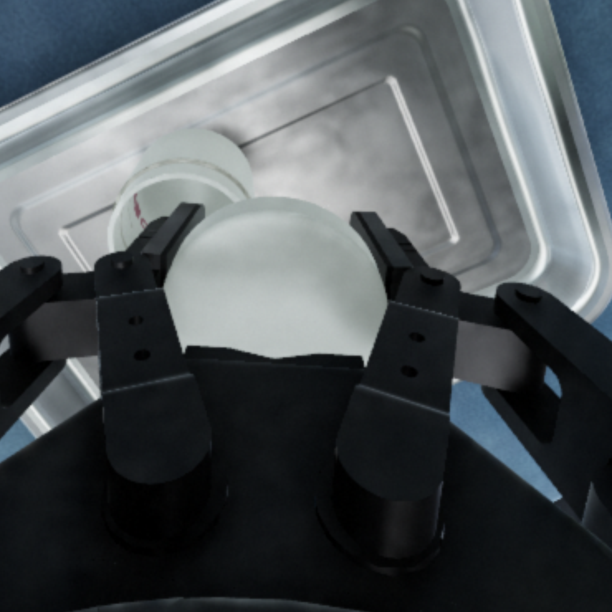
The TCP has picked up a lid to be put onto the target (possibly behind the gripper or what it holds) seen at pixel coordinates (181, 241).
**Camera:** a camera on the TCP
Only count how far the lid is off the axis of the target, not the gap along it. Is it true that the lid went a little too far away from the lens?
No

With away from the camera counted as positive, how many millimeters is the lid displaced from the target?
-3.5 mm

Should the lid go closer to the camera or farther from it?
Farther

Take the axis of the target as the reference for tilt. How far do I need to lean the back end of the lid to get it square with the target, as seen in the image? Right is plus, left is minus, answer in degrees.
5°

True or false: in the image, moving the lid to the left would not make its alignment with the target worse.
True

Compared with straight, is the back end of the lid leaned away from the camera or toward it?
Toward the camera
